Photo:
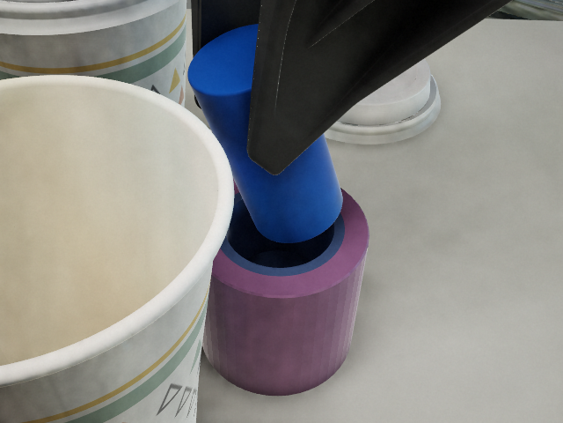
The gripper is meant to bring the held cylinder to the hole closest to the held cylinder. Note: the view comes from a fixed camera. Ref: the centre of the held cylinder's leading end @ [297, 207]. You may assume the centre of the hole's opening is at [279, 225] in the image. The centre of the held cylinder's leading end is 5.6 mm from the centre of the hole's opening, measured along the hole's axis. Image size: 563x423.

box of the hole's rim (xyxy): [224, 188, 334, 267]
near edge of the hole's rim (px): [277, 268]
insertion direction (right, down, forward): [-0.03, 0.72, 0.69]
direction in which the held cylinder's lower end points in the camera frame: [0.26, 0.65, 0.71]
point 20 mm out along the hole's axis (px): [281, 179]
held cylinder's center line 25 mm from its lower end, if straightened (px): [301, 145]
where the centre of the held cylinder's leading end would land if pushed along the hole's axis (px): [297, 219]
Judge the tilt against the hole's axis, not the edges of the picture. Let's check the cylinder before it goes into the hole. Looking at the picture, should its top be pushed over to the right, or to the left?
Right
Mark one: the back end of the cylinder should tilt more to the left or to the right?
right
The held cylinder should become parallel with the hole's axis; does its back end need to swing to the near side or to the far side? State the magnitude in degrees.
5° to the far side
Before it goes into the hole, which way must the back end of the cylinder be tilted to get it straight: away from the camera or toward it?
The back end must be tilted 5° away from the camera.
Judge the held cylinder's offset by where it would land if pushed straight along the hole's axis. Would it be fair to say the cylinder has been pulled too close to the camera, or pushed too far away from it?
pushed
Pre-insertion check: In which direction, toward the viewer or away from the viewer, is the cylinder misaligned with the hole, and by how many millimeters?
Away from the viewer, 3.2 mm
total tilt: 17°
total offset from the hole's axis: 6.4 mm
